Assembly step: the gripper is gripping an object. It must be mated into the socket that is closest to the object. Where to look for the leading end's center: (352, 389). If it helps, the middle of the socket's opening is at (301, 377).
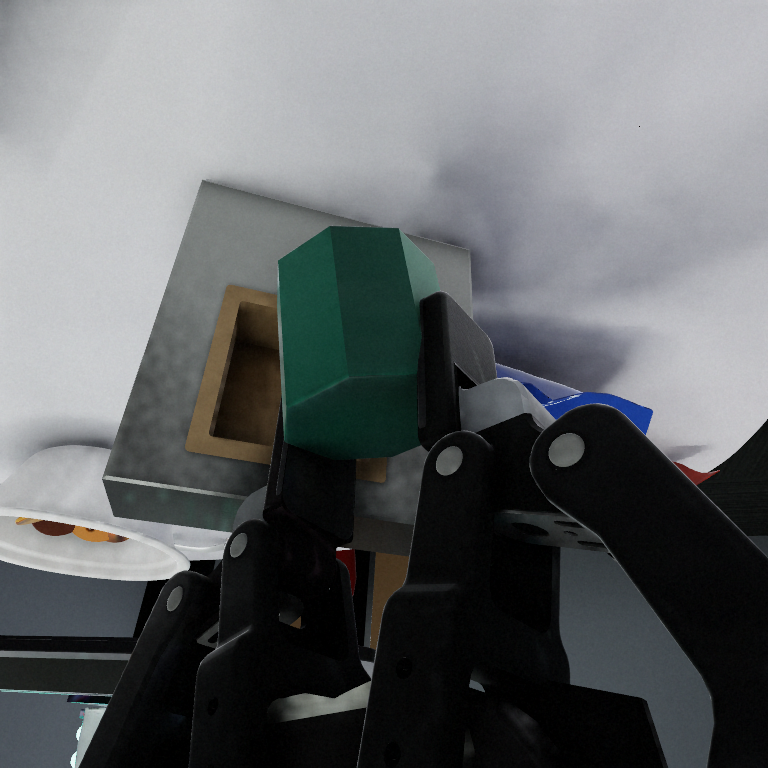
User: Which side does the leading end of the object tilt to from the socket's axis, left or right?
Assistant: right
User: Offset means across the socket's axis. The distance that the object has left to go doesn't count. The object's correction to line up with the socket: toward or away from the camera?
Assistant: Away
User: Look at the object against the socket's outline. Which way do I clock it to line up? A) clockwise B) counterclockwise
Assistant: A
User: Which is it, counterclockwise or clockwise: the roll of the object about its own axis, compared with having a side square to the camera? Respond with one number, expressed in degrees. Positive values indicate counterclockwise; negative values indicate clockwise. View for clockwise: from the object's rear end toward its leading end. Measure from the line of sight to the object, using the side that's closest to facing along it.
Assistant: 18
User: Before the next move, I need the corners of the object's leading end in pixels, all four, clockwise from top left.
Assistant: (311, 327), (378, 327), (399, 457), (323, 462)
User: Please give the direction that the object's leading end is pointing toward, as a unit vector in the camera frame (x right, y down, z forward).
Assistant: [-0.17, 0.53, 0.83]
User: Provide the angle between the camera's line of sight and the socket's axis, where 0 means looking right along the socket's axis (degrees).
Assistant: 32
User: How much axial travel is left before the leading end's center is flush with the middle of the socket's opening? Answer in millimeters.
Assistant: 17 mm
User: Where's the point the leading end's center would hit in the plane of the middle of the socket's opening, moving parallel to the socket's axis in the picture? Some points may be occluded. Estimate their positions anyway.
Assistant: (338, 418)
